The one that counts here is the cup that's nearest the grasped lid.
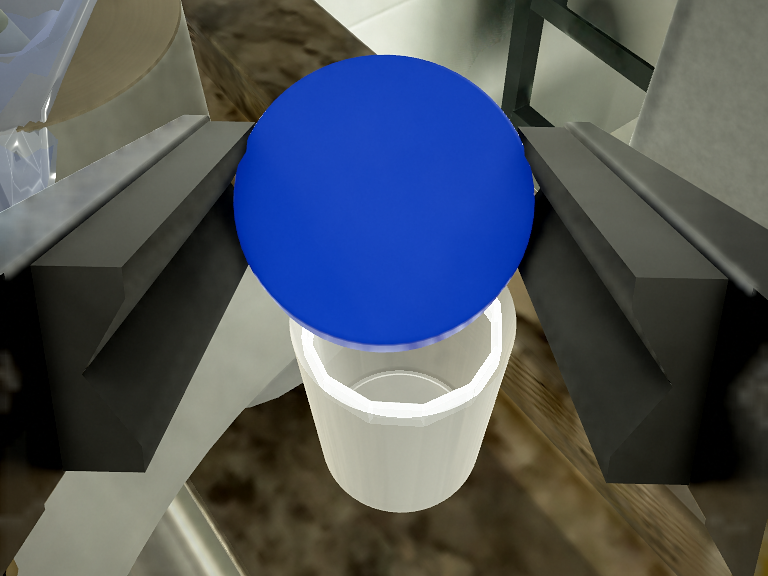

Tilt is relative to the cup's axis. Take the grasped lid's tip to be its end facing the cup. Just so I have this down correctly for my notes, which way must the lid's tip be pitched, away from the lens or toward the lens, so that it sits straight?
Toward
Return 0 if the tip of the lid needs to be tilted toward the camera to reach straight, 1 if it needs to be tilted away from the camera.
0
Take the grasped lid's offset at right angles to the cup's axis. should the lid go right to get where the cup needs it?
yes
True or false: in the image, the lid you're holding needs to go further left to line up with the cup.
False
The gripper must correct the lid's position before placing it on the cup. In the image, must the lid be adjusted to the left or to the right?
To the right
